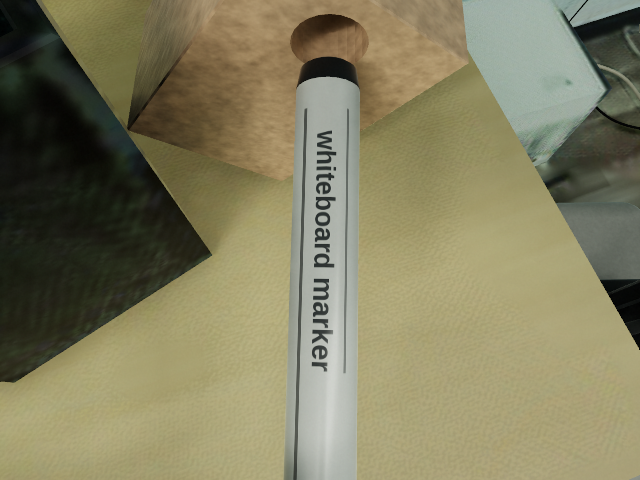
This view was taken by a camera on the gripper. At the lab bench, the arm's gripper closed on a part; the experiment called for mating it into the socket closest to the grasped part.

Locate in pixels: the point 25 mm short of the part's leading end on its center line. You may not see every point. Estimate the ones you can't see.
(326, 162)

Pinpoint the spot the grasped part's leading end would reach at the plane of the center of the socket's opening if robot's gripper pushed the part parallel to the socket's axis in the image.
(328, 39)

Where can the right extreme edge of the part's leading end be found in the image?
(357, 69)

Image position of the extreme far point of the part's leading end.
(328, 83)

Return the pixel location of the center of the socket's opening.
(329, 43)

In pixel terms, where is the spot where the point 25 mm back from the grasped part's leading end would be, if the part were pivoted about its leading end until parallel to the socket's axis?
(327, 155)

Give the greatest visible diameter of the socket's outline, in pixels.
79

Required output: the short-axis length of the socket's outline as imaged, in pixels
56

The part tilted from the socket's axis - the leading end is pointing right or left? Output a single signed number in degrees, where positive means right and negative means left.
1

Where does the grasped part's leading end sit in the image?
(328, 68)

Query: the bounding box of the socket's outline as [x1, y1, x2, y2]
[290, 13, 368, 69]

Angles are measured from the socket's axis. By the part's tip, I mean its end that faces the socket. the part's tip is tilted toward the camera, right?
yes

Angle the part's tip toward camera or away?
away

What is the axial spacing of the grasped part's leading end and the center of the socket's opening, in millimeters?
9.4

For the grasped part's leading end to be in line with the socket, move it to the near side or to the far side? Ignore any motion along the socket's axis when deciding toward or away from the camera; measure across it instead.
far side
